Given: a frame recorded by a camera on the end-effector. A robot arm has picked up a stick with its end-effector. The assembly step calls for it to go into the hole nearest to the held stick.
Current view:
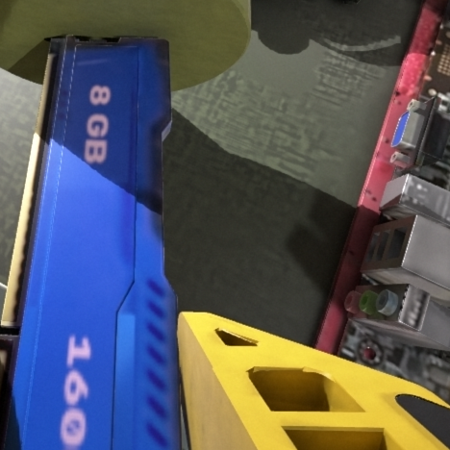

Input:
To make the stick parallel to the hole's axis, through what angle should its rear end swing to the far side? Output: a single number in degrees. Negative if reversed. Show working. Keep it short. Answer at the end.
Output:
If it were straight, the stick would be seen about 62° from end-on
It's seen about 44° from end-on
Its rear end leans 62 - 44 = 18° to the near side, so its leading end points to the far side
So: +18
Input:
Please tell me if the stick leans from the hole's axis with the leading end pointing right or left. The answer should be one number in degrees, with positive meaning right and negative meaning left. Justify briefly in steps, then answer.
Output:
Leading end at (108, 41)
50 mm back along its center line: (96, 199)
If it were straight, that would be at (93, 220)
The difference has a component of 1.1 px right
At about 4.26 px/mm, that's 1.1 / 4.26 = 0.3 mm
Its rear end leans asin(0.3 / 50) = 0° that way
So: 0
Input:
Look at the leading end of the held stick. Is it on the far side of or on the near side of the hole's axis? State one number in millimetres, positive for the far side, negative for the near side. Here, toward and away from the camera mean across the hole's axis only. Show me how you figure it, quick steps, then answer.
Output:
Leading end at (108, 41), hole at (100, 43)
Gap along the axis ≈ 2.5 mm
Pushed straight in, it lands at (109, 34)
Its miss has a component of 9.6 px to the near side
Scale that way ≈ 1.65 px/mm
Offset = 9.6 / 1.65 = 5.8 mm
So: -5.8
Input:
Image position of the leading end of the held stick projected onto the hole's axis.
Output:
(99, 50)
